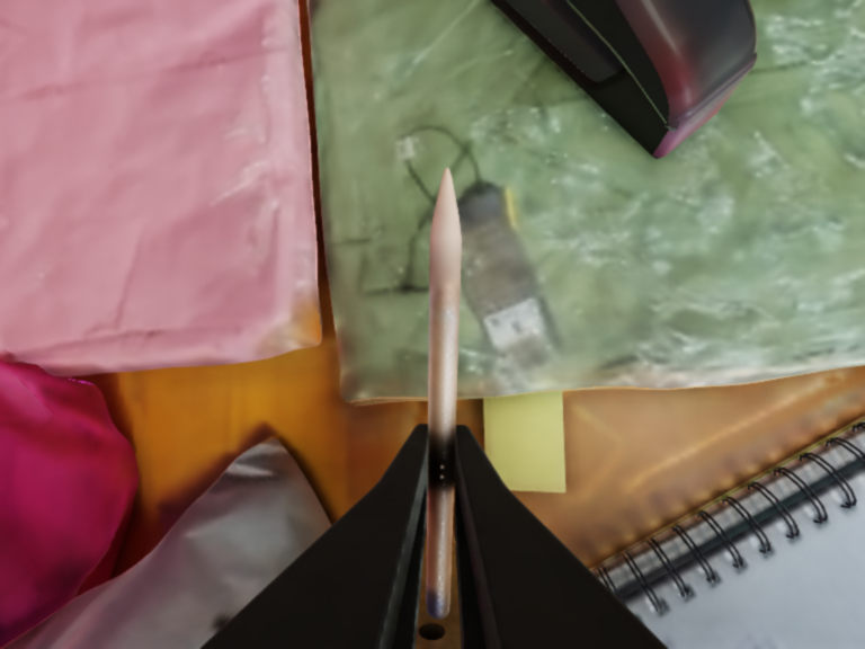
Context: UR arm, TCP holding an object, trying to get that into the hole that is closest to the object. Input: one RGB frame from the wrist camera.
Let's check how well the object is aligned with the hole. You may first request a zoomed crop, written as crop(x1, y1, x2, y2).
crop(340, 479, 510, 649)
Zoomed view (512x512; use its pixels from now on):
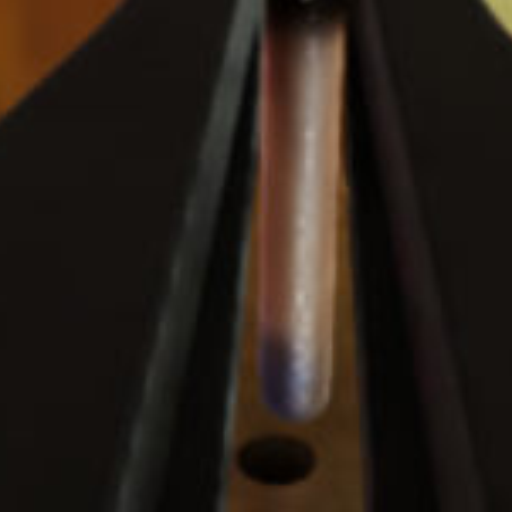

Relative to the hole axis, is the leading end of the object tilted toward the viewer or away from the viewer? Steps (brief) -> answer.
If it were straight, the object would be seen about 61° from end-on
It's seen about 39° from end-on
Its tail end leans 61 - 39 = 22° toward the viewer, so its leading end points away from the viewer
Answer: away

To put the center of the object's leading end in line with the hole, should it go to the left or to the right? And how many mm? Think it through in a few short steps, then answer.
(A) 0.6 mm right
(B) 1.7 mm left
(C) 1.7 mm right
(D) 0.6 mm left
Leading end at (294, 399), hole at (276, 459)
Gap along the axis ≈ 3.7 mm
Pushed straight in, it lands at (293, 437)
Its miss has a component of 16.8 px to the right
Scale that way ≈ 10.06 px/mm
Offset = 16.8 / 10.06 = 1.7 mm
Answer: B

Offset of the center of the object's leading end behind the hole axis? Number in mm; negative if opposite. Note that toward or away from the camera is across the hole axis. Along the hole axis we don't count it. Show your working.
Leading end at (294, 399), hole at (276, 459)
Gap along the axis ≈ 3.7 mm
Pushed straight in, it lands at (293, 437)
Its miss has a component of 21.9 px away from the viewer
Scale that way ≈ 6.22 px/mm
Offset = 21.9 / 6.22 = 3.5 mm
Answer: 3.5

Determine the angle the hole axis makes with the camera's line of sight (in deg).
60

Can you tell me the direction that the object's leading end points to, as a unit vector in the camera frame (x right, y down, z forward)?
[-0.01, 0.96, 0.29]

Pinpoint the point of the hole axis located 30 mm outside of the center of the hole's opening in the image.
(282, 139)

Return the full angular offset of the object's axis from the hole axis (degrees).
23
